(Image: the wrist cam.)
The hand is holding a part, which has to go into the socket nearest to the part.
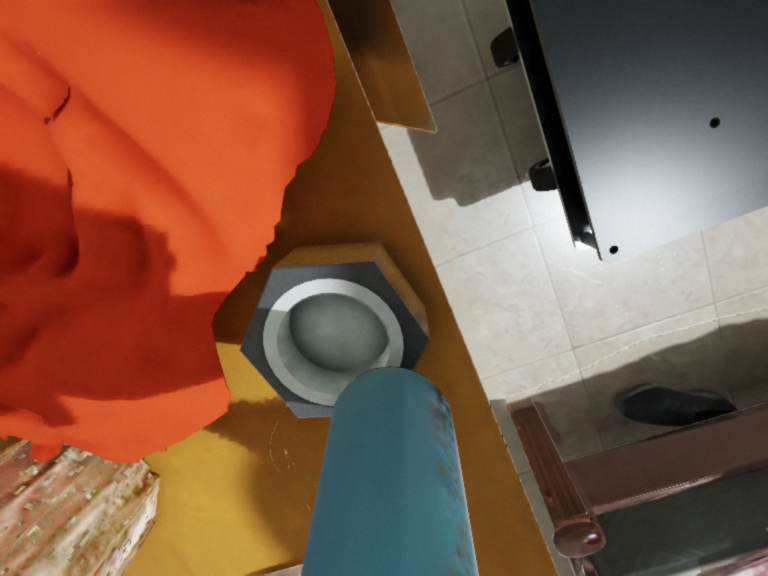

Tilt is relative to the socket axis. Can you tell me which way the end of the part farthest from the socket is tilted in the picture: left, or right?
Right
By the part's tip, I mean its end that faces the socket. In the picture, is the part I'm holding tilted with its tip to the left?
Yes
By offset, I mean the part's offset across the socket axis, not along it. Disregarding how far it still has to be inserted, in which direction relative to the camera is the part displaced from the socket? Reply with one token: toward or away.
away
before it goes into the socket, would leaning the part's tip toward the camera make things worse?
yes
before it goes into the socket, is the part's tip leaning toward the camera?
yes
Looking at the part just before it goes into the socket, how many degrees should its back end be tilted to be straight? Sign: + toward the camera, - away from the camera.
+6°
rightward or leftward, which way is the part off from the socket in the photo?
rightward
